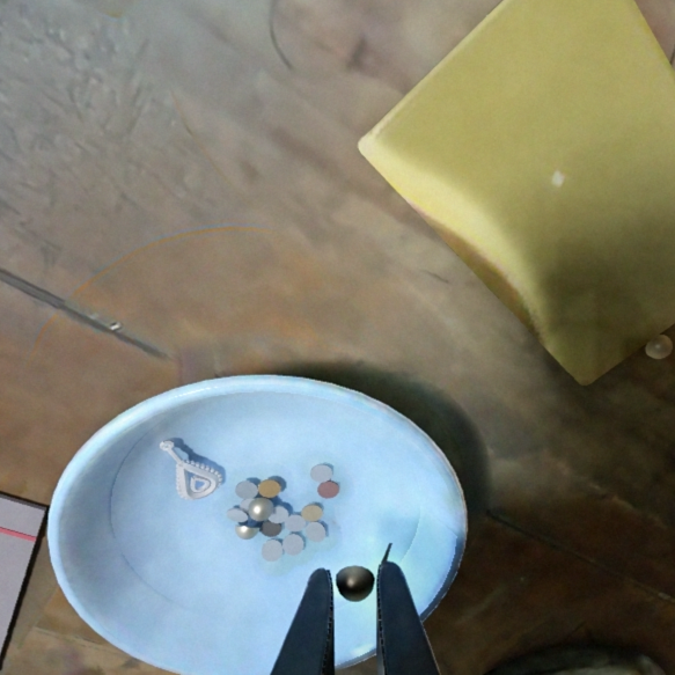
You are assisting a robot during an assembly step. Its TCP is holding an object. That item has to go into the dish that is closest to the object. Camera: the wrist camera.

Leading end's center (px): (355, 579)
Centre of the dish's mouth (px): (267, 557)
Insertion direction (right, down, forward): [-0.08, -0.37, 0.93]
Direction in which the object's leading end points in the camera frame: [0.01, -0.40, 0.92]
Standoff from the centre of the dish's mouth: 9.4 mm
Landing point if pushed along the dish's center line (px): (351, 539)

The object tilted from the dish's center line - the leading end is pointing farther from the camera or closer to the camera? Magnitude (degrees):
Closer, 2°

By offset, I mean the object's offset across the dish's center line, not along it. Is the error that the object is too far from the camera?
No

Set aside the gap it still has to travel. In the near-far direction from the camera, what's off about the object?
It's too near the camera.

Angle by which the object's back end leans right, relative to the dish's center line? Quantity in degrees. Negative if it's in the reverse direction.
-5

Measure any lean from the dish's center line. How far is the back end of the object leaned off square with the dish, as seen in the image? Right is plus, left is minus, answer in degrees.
-5°
